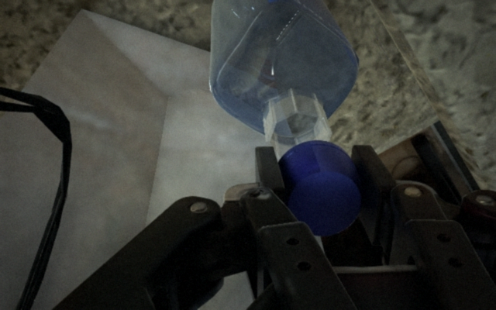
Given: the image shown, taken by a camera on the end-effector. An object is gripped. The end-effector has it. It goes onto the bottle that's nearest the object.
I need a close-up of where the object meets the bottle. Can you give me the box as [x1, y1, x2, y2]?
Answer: [190, 70, 370, 250]
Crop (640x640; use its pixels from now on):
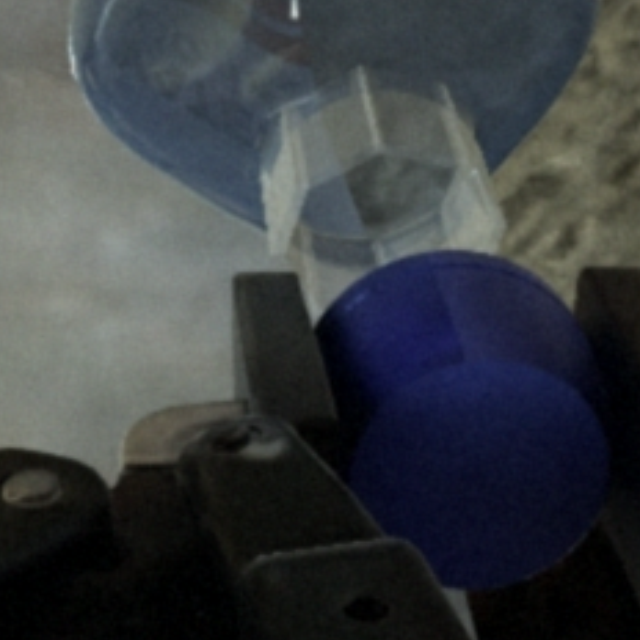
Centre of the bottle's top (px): (389, 242)
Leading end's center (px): (440, 382)
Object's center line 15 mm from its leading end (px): (466, 447)
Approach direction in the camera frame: [-0.04, -0.60, 0.80]
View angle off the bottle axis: 36°
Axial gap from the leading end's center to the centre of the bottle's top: 12.7 mm
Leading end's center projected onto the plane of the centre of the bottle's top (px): (423, 311)
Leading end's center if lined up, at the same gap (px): (405, 311)
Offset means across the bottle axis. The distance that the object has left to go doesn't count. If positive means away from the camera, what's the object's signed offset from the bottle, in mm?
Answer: +10.7 mm
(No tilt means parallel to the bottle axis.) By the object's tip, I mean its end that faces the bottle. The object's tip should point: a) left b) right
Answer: b
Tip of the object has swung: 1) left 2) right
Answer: 1
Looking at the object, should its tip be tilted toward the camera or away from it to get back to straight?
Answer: toward
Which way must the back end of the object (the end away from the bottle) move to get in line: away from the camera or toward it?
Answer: Away from the camera
